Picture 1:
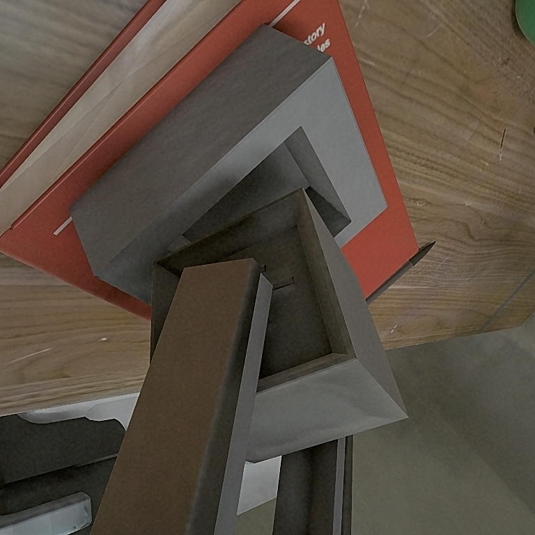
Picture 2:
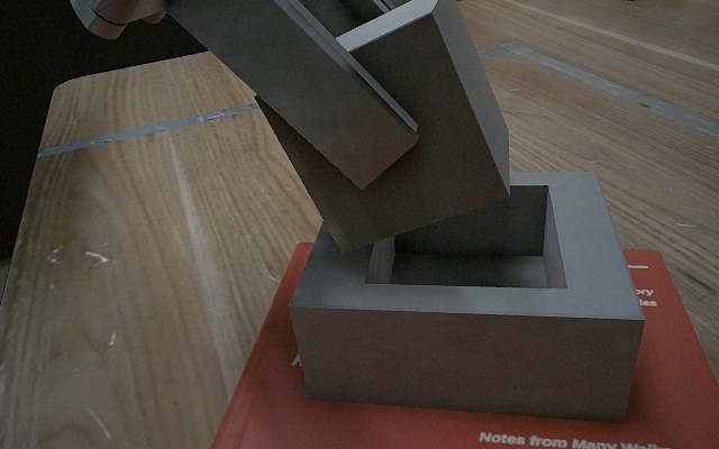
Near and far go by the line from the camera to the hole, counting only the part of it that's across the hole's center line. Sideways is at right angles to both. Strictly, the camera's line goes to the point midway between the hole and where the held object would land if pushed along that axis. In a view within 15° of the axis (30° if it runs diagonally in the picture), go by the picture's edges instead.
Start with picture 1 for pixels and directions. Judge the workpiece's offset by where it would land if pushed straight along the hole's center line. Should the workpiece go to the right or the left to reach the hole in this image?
The right
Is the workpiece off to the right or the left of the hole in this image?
The left
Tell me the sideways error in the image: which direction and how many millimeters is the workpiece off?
Left, 11.4 mm
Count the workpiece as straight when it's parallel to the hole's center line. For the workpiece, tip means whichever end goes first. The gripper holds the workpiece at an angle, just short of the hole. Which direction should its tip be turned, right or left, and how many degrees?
Left, 22 degrees
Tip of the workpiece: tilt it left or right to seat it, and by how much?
Left by 22°
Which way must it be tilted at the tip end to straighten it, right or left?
left
